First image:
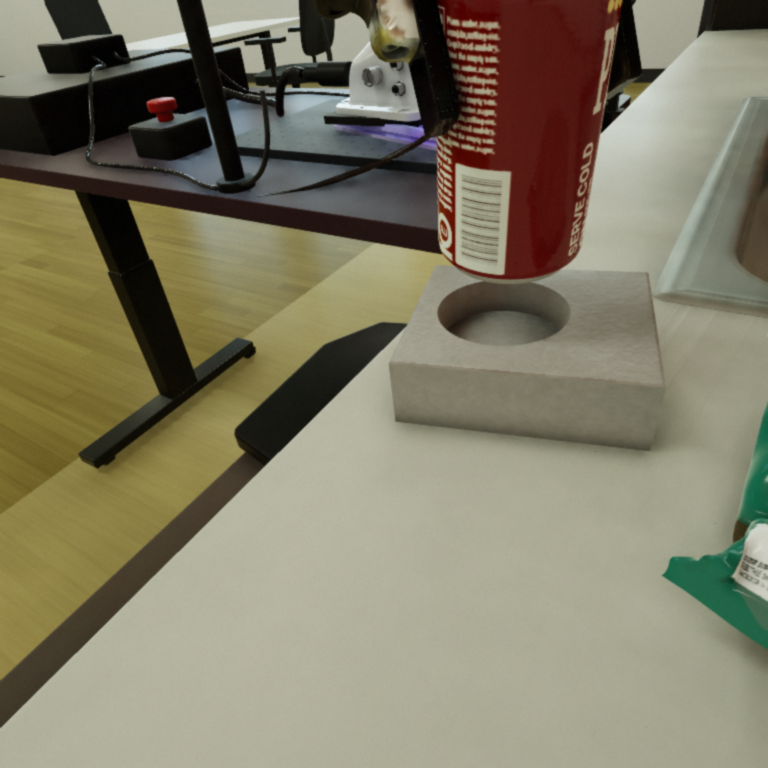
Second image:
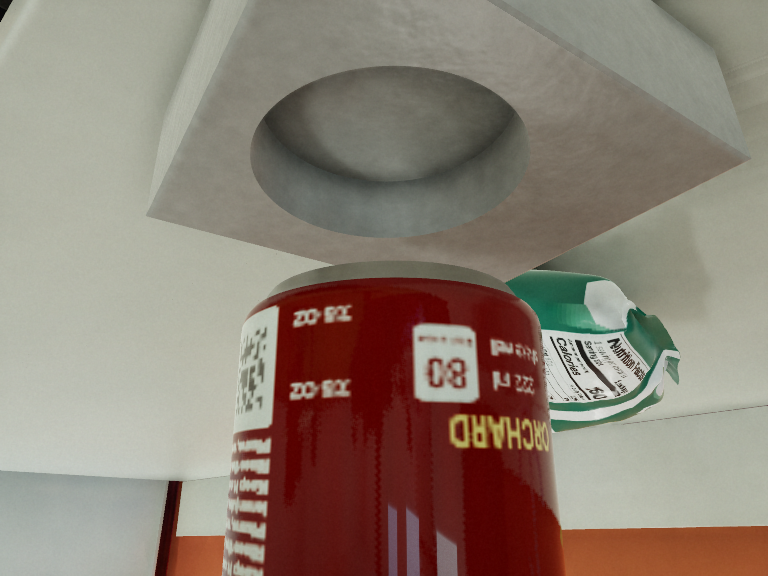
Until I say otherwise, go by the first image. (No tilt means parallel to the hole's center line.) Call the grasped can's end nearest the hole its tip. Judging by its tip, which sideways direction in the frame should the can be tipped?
Right
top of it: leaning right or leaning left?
right
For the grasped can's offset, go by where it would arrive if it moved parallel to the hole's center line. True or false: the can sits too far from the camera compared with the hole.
False
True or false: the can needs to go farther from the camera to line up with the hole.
True
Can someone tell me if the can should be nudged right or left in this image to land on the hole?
It should be nudged left.
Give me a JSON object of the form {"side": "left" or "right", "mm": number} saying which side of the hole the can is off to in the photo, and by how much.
{"side": "right", "mm": 2}
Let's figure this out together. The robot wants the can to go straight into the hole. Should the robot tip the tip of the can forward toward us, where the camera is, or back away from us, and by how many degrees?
Forward toward us, 5 degrees.
